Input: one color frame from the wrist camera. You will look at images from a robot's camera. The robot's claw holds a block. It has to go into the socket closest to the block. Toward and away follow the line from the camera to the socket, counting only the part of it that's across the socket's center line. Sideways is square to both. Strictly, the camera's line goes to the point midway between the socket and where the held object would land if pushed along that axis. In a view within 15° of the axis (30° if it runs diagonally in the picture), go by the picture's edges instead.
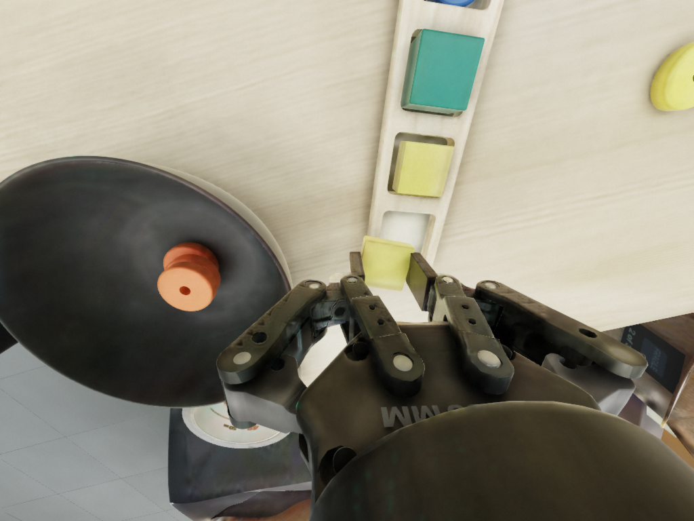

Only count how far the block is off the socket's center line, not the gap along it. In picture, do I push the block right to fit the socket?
Yes
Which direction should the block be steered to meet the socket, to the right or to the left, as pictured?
It should be steered to the right.
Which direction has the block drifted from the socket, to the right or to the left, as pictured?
It has drifted to the left.
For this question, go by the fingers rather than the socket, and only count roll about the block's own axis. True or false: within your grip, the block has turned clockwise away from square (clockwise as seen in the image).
True
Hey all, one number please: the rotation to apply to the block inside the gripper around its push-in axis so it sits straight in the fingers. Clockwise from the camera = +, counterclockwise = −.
-9.9°
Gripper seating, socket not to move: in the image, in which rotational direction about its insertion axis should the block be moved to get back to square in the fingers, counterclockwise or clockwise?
Counterclockwise
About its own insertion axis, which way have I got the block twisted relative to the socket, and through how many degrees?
Clockwise, through 5.6 degrees.
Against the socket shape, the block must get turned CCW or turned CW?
CCW
